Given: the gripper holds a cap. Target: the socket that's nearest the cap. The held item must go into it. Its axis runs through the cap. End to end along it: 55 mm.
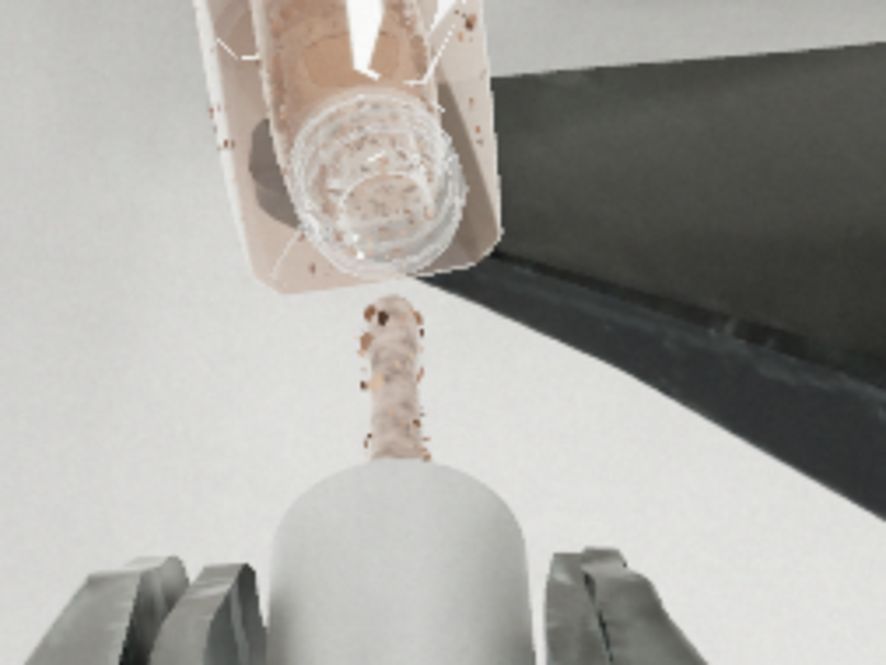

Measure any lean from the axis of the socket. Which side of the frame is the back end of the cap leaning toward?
Left

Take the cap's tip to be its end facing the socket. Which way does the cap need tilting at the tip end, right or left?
Left

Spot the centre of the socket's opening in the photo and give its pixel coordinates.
(386, 215)

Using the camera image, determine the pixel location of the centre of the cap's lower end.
(390, 314)

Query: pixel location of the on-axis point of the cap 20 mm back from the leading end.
(395, 508)

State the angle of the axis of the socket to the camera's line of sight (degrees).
30

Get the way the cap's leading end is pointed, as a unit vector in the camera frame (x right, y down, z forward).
[-0.05, -0.60, 0.80]

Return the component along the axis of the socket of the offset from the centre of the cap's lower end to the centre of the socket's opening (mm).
13.8

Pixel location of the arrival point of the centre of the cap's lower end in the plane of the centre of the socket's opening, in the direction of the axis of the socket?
(364, 211)
